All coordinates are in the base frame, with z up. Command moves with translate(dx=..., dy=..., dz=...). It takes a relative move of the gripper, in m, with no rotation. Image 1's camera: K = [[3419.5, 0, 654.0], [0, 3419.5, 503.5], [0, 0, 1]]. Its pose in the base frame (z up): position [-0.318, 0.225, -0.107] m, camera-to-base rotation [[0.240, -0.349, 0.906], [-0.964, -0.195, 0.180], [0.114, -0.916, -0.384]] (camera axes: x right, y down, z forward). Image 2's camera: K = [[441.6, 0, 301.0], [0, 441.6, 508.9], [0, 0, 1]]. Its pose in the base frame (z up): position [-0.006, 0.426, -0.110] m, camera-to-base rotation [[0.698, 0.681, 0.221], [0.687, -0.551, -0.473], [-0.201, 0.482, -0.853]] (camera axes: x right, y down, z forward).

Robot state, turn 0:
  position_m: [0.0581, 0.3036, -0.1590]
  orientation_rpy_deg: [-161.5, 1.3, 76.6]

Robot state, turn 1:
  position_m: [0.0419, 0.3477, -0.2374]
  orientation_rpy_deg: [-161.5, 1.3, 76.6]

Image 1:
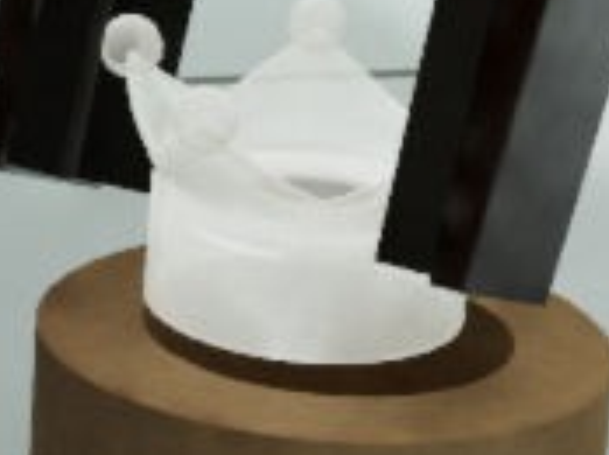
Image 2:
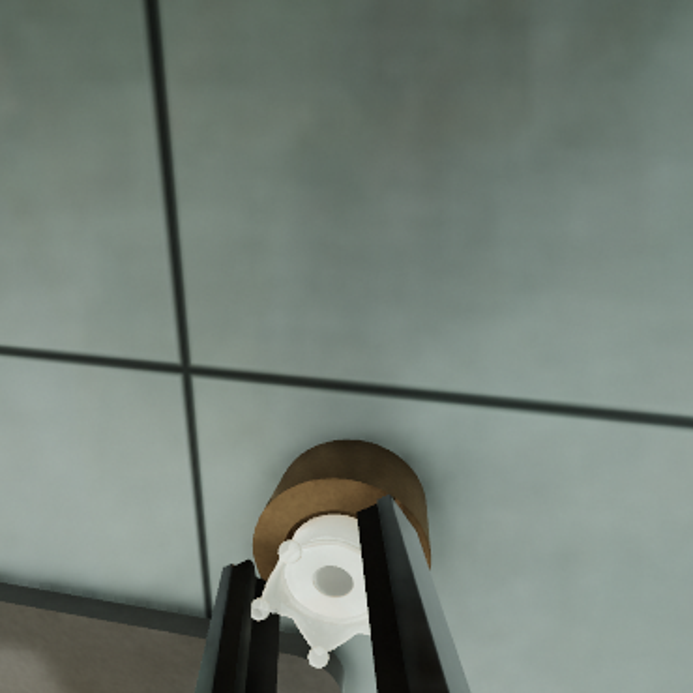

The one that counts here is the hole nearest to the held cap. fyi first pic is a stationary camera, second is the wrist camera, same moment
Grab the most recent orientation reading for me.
[-161.5, 1.3, 76.6]
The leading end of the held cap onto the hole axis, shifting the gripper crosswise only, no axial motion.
translate(dx=0.0021, dy=-0.0027, dz=0.0000)
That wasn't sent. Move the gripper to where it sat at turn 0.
translate(dx=0.0162, dy=-0.0441, dz=0.0784)
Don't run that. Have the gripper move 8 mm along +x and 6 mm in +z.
translate(dx=0.0080, dy=0.0000, dz=0.0060)
